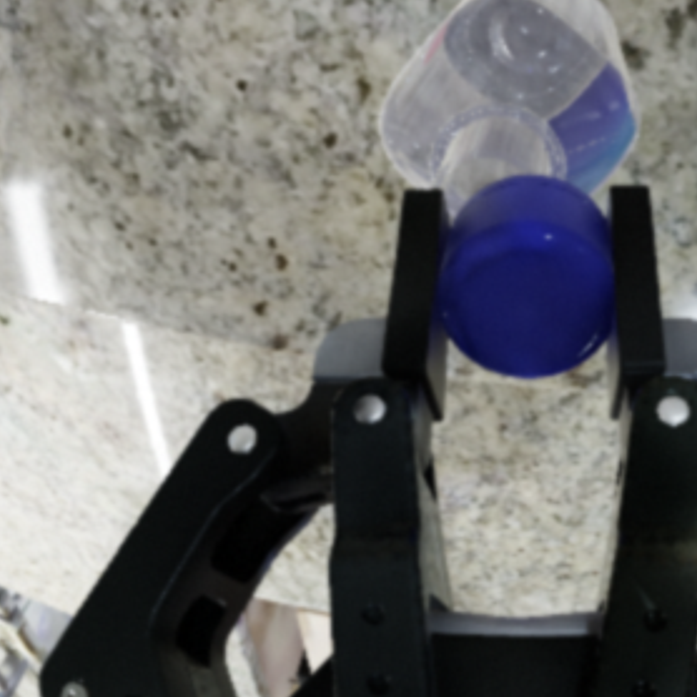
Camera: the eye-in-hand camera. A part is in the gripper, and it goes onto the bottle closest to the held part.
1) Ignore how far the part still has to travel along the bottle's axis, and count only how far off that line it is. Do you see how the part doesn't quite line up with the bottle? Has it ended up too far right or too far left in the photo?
It's ended up too far right.
